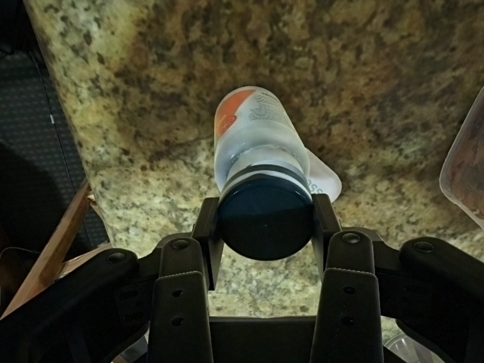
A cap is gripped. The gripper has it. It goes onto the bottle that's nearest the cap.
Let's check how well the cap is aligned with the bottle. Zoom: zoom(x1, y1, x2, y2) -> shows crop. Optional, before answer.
zoom(170, 120, 350, 300)
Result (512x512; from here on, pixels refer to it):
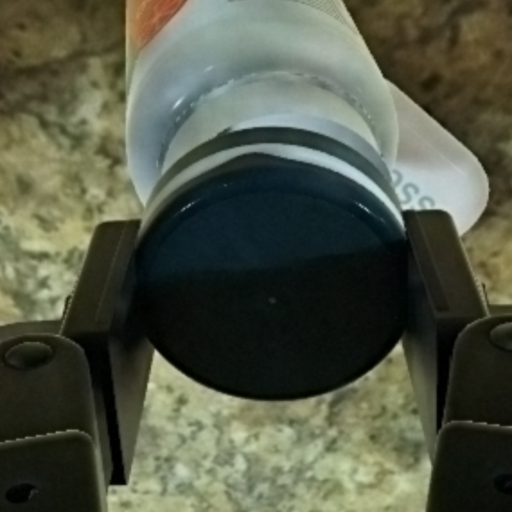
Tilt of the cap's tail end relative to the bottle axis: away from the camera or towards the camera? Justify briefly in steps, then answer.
If it were straight, the cap would be seen about 35° from end-on
It's seen about 34° from end-on
Its tail end leans 35 - 34 = 1° towards the camera, so its leading end points away from the camera
Final answer: Towards
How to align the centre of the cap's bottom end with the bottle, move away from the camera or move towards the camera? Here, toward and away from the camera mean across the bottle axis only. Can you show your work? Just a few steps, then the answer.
Leading end at (272, 242), bottle at (280, 218)
Gap along the axis ≈ 10.8 mm
Pushed straight on, it lands at (264, 205)
Its miss has a component of 16.4 px towards the camera
Scale that way ≈ 5.14 px/mm
Offset = 16.4 / 5.14 = 3.2 mm
Final answer: Away
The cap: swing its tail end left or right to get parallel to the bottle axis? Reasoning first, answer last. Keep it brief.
Leading end at (272, 242)
10 mm back along its center line: (272, 281)
If it were straight, that would be at (280, 281)
The difference has a component of 7.6 px left
At about 6.96 px/mm, that's 7.6 / 6.96 = 1.1 mm
Its tail end leans asin(1.1 / 10) = 6° that way, so its leading end points right
Final answer: Right
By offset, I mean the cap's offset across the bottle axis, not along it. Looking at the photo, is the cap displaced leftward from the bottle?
Yes
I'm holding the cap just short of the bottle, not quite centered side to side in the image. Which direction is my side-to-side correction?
Rightward.
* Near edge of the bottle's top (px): (258, 116)
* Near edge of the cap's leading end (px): (247, 126)
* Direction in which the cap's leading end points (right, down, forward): [0.06, -0.50, 0.87]
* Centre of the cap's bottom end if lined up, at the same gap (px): (289, 256)
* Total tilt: 7°
